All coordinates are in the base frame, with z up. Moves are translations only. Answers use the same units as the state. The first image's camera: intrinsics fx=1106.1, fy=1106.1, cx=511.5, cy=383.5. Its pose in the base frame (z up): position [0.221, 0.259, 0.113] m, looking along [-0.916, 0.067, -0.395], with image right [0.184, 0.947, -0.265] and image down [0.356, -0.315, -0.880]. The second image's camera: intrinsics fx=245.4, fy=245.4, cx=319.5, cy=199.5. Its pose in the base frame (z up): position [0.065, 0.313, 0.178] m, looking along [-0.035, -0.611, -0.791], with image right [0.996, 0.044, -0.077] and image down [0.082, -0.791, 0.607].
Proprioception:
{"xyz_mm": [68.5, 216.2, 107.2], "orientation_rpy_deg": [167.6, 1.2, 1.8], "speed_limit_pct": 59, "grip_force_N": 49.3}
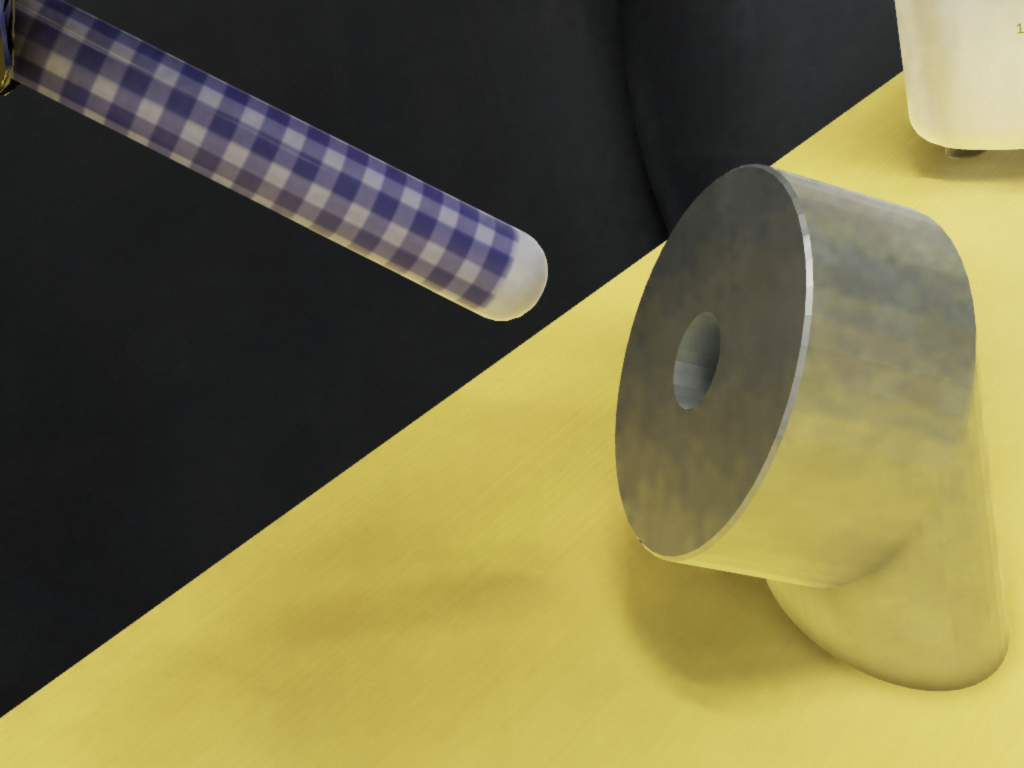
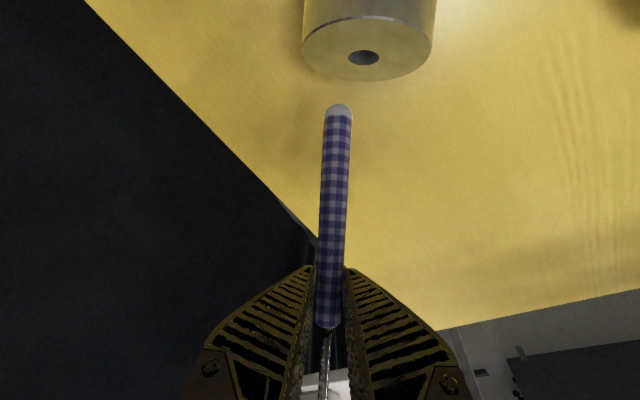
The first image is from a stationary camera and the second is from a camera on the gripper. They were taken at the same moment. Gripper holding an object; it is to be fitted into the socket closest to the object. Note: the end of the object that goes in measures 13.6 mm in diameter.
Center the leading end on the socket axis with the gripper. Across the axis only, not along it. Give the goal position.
[78.3, 215.2, 105.6]
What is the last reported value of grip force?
49.3 N
